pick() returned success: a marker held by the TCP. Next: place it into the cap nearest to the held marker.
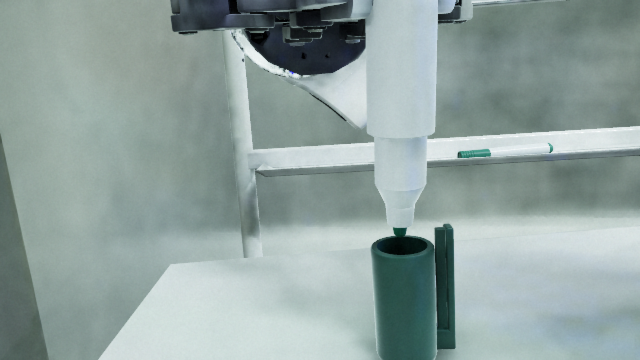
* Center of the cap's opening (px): x=401, y=245
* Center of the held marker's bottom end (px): x=399, y=236
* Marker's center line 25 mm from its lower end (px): x=400, y=150
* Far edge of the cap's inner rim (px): x=401, y=237
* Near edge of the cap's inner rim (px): x=402, y=255
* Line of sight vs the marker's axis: 65°
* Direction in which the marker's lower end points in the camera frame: [0.05, 0.95, 0.30]
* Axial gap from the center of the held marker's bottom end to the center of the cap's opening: 2.0 mm
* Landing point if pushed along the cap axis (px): x=400, y=243
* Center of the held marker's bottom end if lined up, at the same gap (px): x=401, y=238
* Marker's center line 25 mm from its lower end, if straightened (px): x=397, y=148
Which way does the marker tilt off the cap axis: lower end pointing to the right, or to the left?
Left
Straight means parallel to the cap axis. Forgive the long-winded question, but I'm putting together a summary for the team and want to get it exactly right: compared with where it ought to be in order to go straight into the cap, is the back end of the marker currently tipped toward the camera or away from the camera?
Toward
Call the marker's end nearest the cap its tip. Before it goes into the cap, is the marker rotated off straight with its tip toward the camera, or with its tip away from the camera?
It's rotated with its tip away from the camera.
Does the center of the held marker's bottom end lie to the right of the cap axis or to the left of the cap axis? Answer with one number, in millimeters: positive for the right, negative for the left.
-0.5
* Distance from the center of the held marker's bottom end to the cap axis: 2.0 mm
